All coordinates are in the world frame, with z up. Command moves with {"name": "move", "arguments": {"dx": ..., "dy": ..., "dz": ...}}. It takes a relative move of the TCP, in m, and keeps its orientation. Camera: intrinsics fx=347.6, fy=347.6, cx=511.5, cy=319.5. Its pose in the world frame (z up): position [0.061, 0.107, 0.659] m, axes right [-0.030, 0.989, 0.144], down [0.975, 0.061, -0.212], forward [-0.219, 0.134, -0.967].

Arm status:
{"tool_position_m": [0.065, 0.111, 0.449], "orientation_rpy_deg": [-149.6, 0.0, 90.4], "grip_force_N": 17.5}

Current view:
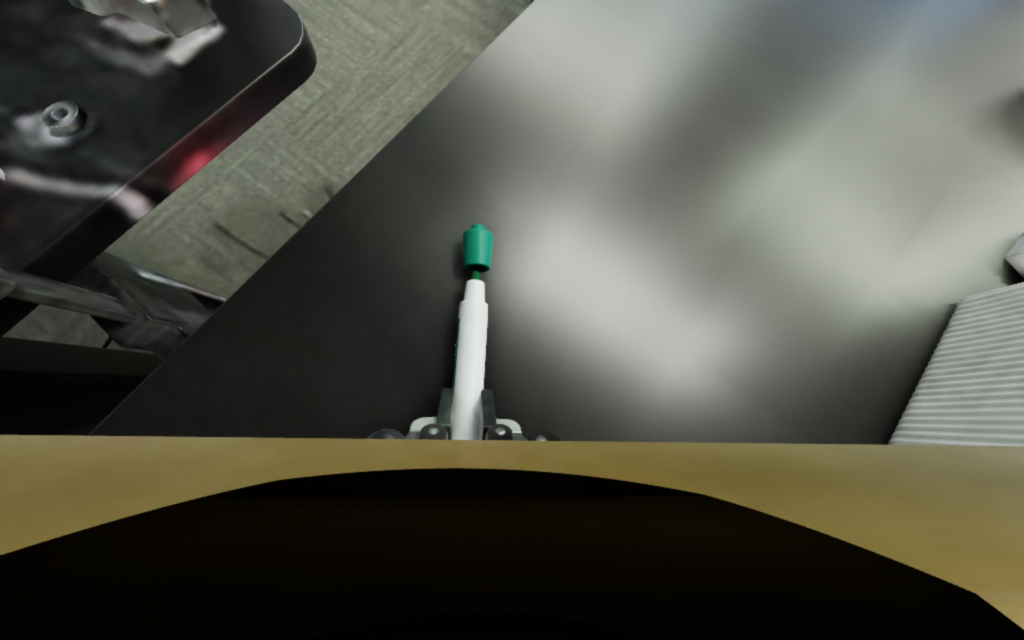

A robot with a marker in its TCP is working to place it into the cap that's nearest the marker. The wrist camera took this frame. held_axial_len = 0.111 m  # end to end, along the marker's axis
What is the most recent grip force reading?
17.5 N
